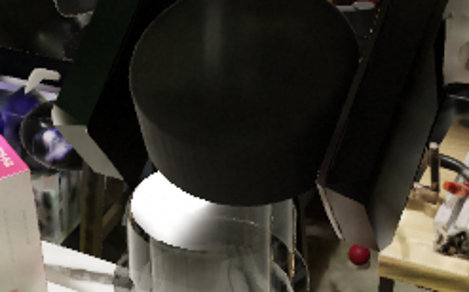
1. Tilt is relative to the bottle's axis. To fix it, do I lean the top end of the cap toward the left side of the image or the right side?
Right side

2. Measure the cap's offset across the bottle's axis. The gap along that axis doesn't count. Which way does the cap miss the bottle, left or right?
right

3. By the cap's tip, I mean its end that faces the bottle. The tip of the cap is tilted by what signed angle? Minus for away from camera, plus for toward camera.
-20°
